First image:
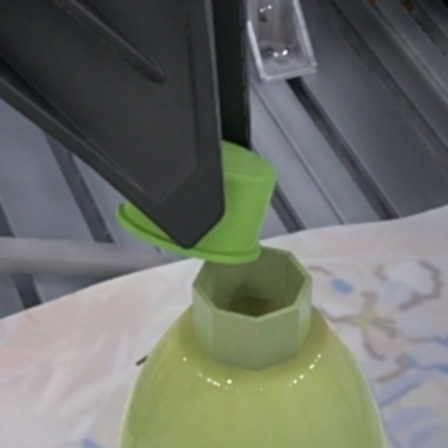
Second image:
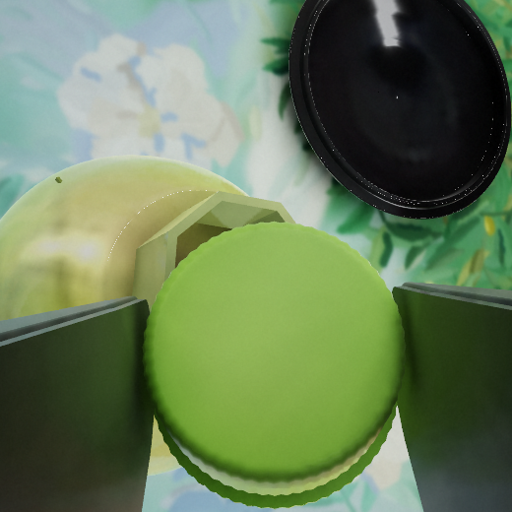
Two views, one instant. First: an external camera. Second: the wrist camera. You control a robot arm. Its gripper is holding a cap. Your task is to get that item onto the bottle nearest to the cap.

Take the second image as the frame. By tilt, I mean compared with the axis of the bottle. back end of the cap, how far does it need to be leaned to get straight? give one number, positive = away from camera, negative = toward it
+25°
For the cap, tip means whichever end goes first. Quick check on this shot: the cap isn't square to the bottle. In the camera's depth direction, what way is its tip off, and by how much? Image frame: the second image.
Away from the camera, 25°
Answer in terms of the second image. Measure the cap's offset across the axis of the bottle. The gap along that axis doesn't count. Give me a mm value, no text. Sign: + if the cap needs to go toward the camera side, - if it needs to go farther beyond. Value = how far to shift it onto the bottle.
-4
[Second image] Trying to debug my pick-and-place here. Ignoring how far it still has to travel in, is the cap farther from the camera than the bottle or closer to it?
Closer
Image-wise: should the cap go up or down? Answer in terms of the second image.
Up
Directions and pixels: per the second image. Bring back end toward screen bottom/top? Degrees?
Toward screen bottom, 15°
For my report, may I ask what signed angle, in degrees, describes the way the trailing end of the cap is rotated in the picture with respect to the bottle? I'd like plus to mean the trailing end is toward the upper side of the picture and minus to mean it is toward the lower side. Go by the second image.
+15°
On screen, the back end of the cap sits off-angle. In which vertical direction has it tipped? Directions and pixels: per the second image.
Up
